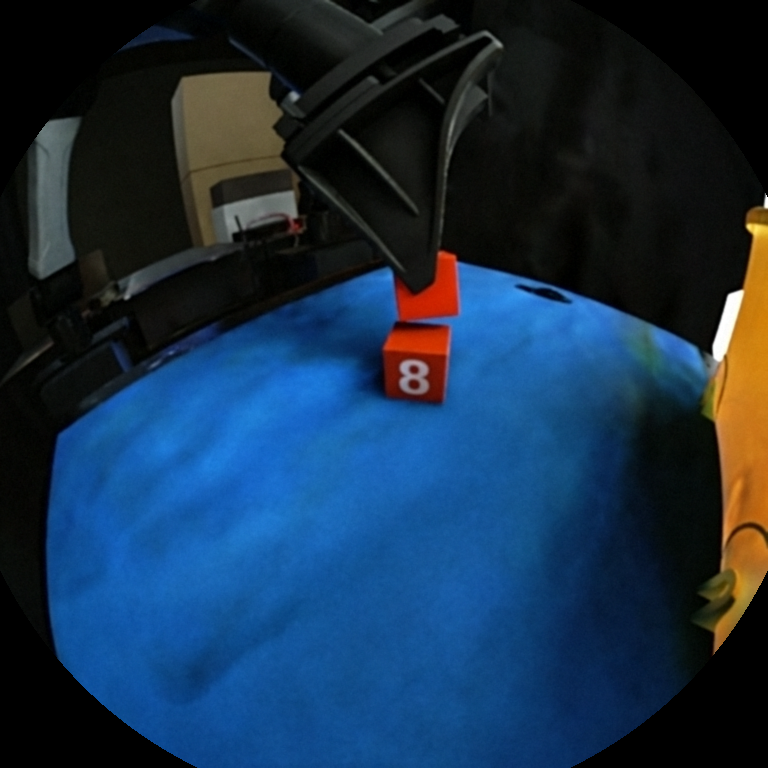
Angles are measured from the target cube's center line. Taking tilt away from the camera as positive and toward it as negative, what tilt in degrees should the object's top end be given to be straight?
-8°

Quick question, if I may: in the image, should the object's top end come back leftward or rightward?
It should come back 5° rightward.

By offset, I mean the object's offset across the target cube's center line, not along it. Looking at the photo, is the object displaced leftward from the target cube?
No

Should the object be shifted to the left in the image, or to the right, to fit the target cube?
It should be shifted to the left.

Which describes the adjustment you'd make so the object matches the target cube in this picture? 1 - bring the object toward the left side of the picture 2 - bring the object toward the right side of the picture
1

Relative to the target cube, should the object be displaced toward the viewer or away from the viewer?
Toward the viewer
